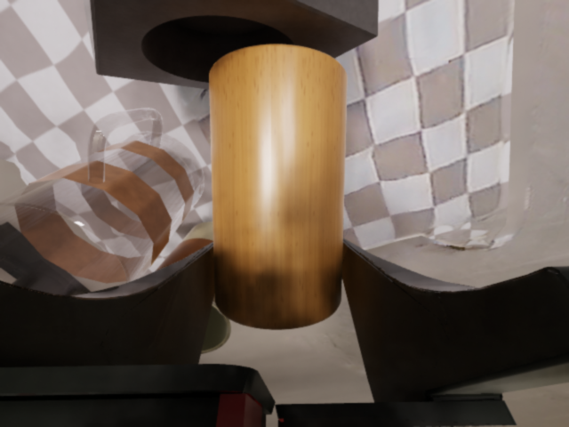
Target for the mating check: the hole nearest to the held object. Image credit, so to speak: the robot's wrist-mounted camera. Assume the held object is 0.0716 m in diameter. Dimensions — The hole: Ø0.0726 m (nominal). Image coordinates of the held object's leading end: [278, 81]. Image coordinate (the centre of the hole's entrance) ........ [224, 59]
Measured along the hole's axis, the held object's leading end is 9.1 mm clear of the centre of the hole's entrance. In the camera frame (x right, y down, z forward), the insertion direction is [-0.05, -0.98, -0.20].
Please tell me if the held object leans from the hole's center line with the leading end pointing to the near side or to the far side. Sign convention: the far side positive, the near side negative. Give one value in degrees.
5
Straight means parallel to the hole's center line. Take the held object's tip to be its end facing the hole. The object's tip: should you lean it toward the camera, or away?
toward
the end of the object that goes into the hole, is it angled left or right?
right
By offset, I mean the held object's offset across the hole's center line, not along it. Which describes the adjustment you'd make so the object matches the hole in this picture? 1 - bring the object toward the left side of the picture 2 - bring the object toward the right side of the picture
1
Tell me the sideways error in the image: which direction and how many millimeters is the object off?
Right, 27 mm
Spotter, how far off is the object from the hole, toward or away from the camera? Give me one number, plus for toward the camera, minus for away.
-5 mm
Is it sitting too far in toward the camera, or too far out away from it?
Too far out away from it
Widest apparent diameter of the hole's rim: 156 px
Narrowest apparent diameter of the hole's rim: 67 px
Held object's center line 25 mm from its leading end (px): [278, 129]
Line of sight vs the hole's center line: 69°
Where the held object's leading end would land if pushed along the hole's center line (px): [277, 62]
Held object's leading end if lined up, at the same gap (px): [226, 79]
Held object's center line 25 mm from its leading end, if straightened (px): [281, 130]
